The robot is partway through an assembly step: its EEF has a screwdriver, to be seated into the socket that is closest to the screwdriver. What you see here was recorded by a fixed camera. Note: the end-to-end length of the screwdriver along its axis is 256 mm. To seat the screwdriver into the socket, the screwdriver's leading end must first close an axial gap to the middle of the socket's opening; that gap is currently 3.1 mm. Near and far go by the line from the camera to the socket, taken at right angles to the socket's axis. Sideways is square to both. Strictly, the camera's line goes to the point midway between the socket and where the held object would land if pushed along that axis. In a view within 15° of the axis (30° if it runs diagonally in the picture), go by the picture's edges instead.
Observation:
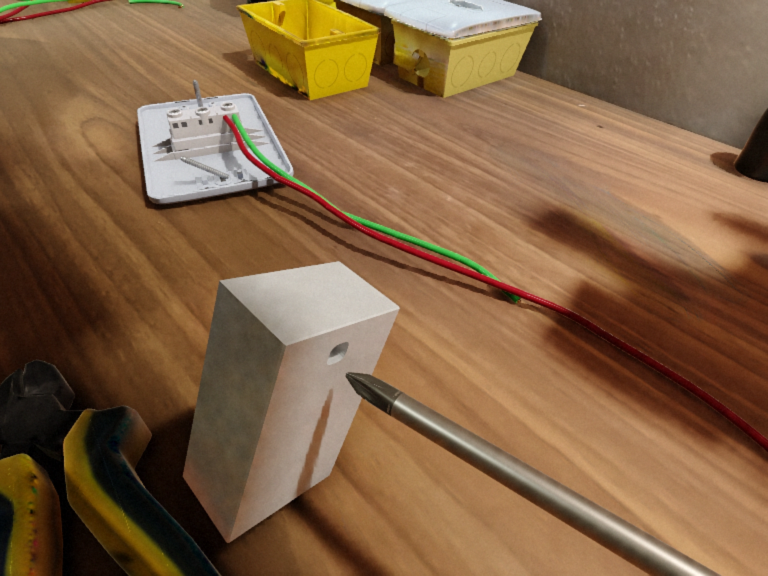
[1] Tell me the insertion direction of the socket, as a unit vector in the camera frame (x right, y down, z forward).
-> [-0.71, -0.53, 0.47]

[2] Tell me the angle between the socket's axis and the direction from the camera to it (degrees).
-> 63 degrees

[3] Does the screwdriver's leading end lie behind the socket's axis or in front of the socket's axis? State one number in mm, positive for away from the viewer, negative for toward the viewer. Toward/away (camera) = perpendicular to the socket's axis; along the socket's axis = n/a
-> 5

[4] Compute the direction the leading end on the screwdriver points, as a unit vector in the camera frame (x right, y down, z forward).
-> [-0.81, -0.37, 0.46]

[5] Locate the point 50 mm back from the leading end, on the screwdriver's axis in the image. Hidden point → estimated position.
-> (551,496)

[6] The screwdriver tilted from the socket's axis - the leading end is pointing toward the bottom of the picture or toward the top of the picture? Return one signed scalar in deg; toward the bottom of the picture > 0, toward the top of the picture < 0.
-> 11

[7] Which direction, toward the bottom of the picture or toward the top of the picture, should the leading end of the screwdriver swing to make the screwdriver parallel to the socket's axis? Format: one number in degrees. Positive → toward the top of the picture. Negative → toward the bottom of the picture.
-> 11

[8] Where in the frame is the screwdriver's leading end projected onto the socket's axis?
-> (346,361)

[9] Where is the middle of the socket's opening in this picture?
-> (338,353)

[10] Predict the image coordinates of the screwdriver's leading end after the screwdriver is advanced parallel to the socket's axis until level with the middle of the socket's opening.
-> (338,366)

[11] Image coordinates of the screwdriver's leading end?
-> (346,374)

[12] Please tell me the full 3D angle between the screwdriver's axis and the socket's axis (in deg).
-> 11 degrees
